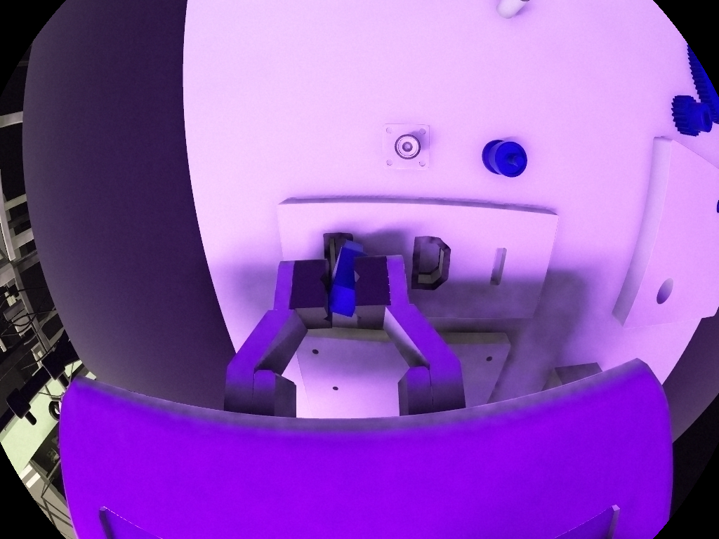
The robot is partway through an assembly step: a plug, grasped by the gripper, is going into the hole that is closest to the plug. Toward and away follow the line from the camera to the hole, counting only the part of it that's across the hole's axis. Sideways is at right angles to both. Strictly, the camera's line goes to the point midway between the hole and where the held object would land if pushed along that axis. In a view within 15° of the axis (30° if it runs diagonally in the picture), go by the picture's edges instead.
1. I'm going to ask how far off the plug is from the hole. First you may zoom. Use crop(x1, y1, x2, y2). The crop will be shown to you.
crop(280, 200, 390, 310)
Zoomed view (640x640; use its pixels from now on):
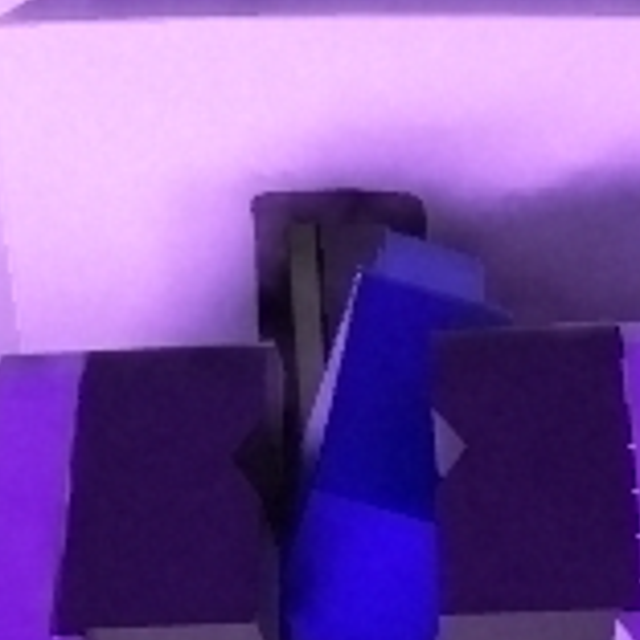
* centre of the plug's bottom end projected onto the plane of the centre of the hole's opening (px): (400, 341)

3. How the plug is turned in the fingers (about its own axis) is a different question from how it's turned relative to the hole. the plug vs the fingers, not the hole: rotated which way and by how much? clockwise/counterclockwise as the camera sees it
clockwise, 21°

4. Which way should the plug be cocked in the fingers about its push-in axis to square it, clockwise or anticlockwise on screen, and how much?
anticlockwise, 21°
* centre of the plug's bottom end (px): (390, 367)

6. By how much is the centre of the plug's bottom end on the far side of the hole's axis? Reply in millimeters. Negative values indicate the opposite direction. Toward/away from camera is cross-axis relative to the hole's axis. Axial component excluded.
-3

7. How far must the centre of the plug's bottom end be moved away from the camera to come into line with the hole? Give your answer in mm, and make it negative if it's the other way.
+3
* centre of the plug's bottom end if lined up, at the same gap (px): (332, 379)
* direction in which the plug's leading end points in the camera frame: [0.00, -0.45, 0.89]

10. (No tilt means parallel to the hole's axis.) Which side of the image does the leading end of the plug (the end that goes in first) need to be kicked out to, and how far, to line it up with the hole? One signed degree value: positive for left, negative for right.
-7°

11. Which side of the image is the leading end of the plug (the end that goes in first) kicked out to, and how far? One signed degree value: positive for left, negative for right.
7°
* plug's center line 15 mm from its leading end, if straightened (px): (346, 474)
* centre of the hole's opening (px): (345, 353)
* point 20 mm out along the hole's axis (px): (278, 493)

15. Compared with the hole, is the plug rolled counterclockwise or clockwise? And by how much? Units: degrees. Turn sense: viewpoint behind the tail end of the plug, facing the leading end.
20° clockwise

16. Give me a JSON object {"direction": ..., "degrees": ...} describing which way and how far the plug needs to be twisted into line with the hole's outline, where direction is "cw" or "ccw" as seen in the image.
{"direction": "ccw", "degrees": 20}
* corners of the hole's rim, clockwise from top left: (283, 221), (391, 223), (403, 478), (302, 473)
